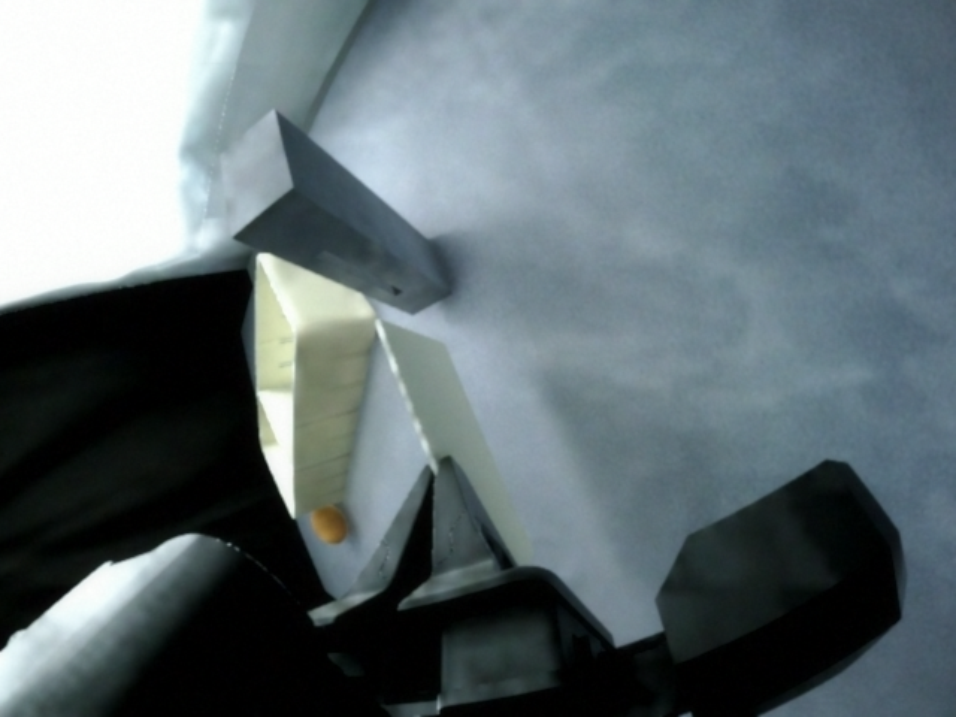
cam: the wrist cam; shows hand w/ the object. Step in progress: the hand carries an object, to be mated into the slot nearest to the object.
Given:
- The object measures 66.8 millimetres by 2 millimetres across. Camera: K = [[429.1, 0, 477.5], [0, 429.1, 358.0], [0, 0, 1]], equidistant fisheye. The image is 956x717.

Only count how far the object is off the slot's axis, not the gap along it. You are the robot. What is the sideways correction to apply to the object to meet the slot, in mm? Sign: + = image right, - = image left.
-11 mm
